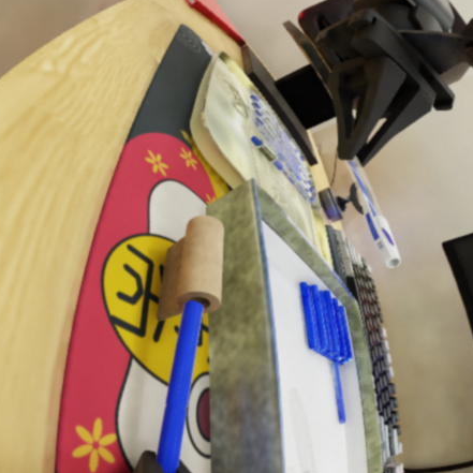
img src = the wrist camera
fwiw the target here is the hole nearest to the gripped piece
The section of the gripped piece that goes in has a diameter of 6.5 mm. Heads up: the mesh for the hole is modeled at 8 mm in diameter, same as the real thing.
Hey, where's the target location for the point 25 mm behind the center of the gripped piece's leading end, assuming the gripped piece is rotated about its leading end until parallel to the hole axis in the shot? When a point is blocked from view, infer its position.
(187, 378)
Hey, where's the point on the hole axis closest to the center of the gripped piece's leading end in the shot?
(198, 309)
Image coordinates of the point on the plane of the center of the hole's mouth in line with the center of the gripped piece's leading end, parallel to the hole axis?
(194, 299)
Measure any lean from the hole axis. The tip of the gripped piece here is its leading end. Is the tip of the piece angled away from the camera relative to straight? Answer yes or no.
no
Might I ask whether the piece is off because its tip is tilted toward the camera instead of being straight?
Yes
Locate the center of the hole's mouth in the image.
(198, 303)
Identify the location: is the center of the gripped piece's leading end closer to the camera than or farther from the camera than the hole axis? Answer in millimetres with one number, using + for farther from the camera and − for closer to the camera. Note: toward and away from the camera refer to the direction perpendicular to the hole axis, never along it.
-2.3
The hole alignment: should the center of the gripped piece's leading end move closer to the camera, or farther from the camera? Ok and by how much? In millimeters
2.3 mm farther
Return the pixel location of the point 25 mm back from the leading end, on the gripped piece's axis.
(180, 378)
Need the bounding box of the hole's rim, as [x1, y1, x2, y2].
[187, 296, 210, 309]
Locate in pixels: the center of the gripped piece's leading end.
(193, 305)
